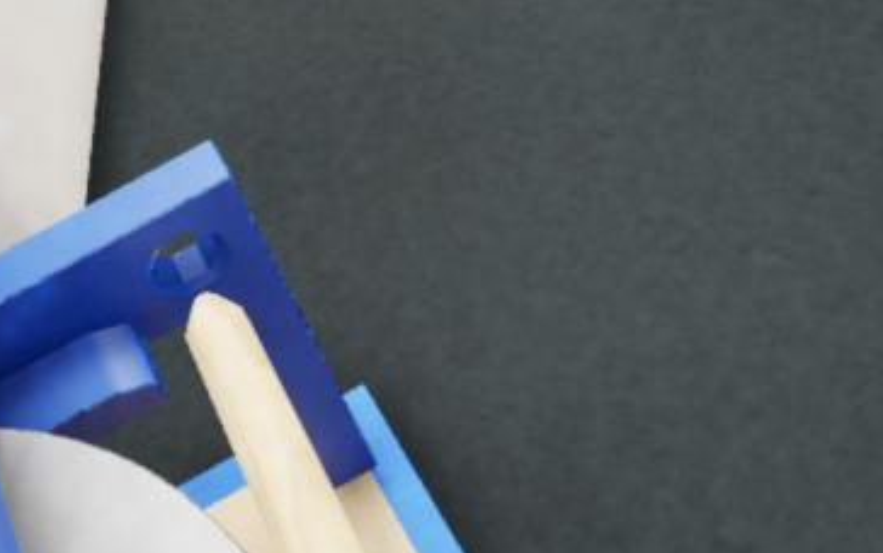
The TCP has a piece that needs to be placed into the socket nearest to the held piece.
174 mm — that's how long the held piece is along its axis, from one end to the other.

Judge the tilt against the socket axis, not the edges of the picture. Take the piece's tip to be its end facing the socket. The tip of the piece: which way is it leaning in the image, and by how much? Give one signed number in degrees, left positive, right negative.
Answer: -2°

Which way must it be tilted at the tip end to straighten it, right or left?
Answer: left

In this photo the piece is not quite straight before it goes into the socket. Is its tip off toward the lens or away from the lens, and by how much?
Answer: Away from the lens, 12°

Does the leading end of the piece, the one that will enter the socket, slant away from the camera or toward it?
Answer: away

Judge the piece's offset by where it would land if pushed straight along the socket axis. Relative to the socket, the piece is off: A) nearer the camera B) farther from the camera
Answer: A

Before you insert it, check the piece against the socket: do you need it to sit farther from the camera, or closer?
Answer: Farther
